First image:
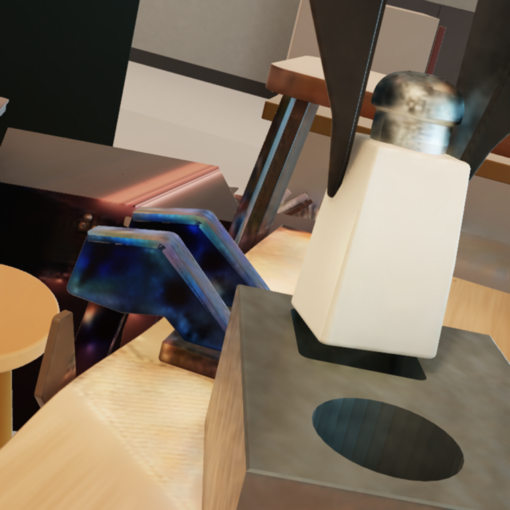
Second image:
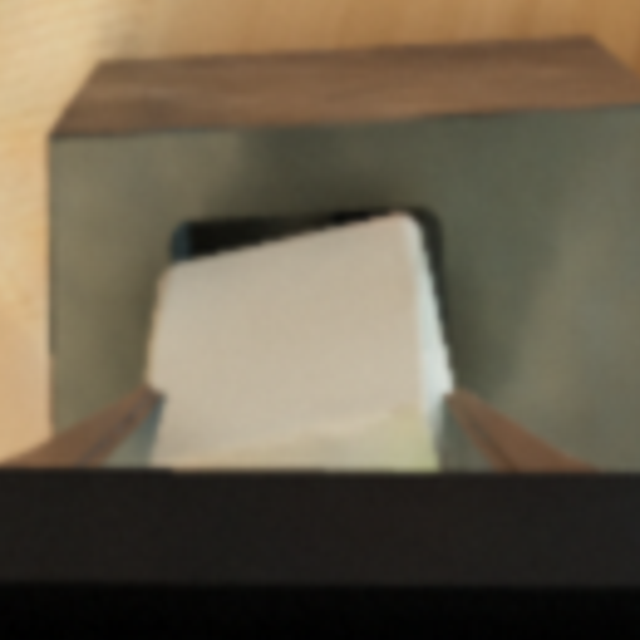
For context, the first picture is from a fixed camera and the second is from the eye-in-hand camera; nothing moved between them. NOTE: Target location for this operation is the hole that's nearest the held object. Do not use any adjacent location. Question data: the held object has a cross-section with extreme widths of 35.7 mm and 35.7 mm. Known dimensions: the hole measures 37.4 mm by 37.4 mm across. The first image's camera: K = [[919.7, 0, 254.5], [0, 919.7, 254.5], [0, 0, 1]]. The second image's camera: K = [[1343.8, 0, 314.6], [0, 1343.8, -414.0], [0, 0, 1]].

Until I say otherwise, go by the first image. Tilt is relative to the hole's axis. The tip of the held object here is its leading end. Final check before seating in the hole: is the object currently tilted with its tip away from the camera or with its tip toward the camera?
It is tilted with its tip 3.7° toward the camera.
